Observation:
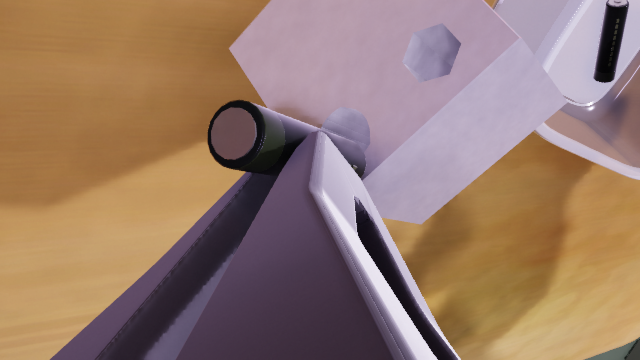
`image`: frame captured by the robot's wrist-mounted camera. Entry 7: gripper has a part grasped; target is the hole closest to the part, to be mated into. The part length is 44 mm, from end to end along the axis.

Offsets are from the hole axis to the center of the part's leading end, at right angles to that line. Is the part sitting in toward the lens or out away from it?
in
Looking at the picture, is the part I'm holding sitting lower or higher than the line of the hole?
lower
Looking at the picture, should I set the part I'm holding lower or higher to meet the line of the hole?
higher
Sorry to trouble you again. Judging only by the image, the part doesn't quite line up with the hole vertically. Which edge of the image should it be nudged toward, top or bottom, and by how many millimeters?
Top, 6 mm
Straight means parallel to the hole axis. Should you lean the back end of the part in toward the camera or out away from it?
away
